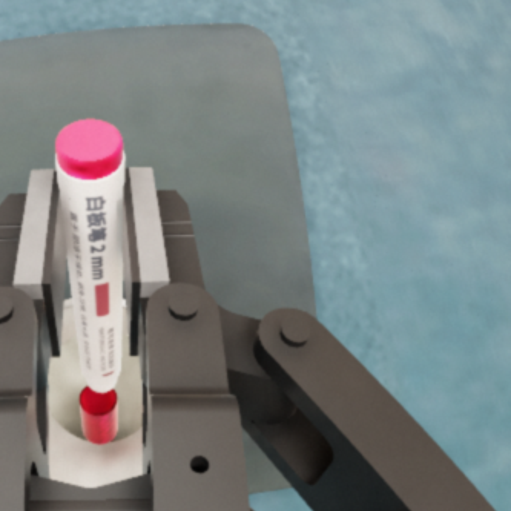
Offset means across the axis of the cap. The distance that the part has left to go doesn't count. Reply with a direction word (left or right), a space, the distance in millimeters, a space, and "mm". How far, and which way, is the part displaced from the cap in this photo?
right 1.9 mm
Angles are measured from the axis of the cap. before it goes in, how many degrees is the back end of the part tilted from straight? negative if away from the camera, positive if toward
+7.2°
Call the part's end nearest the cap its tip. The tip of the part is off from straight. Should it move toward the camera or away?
toward
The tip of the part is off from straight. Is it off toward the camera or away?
away
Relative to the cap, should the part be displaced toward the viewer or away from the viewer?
Toward the viewer
